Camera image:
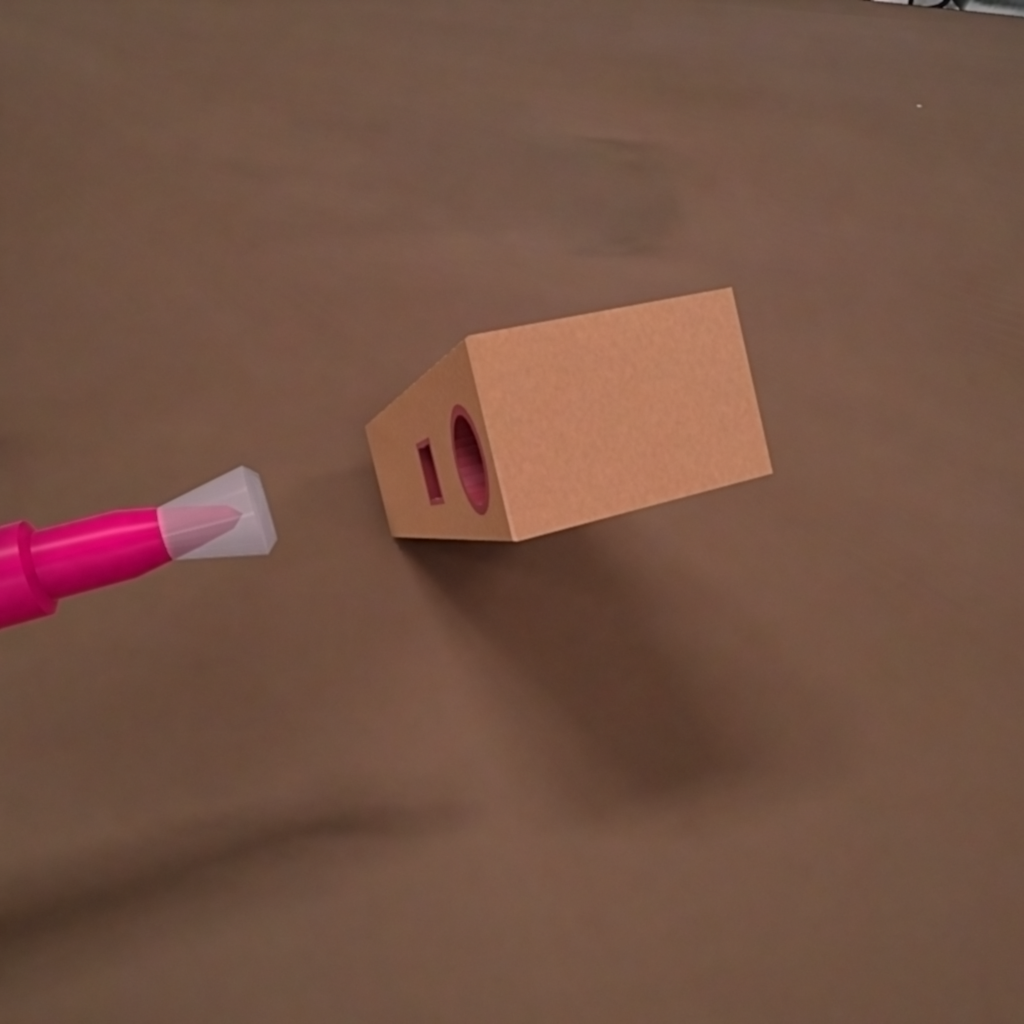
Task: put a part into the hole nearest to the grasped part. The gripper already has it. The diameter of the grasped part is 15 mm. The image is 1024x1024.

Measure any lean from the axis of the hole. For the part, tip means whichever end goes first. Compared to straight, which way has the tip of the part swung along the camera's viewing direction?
Toward the camera
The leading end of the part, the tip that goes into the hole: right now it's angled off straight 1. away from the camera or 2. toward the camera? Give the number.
2
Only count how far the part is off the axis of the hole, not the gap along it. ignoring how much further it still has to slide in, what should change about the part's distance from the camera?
make it closer
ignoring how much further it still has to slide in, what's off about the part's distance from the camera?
it's too far
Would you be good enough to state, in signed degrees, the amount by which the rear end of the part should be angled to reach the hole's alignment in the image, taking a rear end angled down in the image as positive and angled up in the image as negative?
-2°
